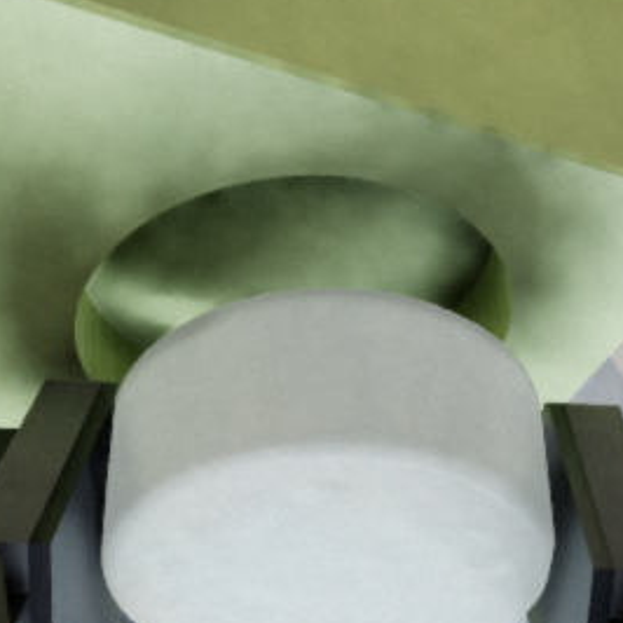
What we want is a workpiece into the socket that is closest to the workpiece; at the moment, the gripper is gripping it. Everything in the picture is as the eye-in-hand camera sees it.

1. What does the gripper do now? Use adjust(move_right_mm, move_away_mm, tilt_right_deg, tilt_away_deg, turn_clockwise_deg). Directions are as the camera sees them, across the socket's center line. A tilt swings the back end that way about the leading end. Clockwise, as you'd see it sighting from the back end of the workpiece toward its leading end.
adjust(-1.9, -3.8, 5, 1, 0)
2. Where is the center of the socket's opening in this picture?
(296, 330)
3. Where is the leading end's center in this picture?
(327, 424)
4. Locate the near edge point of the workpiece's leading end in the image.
(313, 282)
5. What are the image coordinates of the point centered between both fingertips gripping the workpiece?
(329, 512)
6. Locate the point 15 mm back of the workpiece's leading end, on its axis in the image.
(329, 563)
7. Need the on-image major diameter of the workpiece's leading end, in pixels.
426 px
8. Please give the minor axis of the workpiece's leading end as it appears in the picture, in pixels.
256 px
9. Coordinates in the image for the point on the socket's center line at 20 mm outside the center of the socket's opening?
(315, 510)
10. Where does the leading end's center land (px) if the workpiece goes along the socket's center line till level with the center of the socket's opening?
(319, 353)
